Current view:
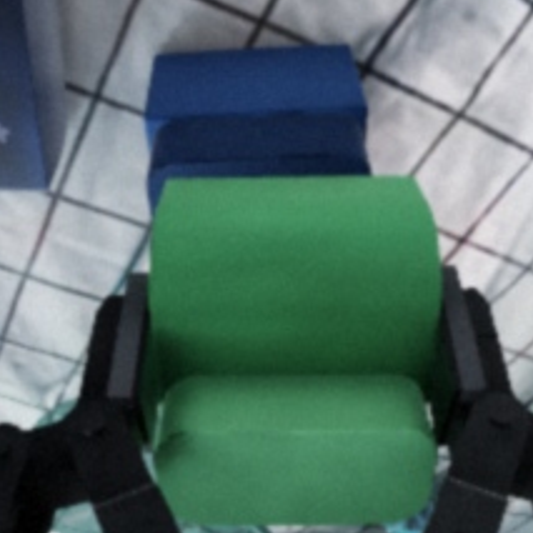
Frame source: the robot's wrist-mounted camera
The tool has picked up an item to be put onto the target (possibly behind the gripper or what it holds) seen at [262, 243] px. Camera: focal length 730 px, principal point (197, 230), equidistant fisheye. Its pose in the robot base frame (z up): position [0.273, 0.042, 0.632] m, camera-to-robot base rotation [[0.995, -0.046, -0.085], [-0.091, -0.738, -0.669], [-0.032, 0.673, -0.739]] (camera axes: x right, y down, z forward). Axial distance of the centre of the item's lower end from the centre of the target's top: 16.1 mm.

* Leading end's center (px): (290, 287)
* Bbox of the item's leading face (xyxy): [165, 175, 415, 382]
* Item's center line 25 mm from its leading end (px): (293, 338)
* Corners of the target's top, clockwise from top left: (140, 163), (376, 152), (362, 309), (168, 318)
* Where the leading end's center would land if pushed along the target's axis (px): (287, 245)

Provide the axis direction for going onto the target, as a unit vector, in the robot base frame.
[0.00, 0.00, -1.00]

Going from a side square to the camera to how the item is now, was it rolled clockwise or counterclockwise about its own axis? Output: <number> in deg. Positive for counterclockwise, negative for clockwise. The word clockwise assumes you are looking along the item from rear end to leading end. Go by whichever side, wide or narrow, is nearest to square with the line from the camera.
-3

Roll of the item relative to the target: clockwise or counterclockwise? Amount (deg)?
1° clockwise

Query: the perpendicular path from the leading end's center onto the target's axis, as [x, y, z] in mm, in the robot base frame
[-7.1, 1.0, 0.0]

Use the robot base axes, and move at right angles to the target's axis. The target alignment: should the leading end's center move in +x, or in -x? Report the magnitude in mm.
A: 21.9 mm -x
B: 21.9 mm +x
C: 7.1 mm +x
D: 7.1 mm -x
D

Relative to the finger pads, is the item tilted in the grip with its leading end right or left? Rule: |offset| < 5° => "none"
none

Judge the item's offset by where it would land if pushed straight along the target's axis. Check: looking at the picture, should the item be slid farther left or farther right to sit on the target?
Farther left

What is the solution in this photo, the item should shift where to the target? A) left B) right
A

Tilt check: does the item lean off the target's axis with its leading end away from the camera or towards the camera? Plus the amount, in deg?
18° away

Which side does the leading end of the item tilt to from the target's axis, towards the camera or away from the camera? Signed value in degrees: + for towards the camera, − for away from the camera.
-18
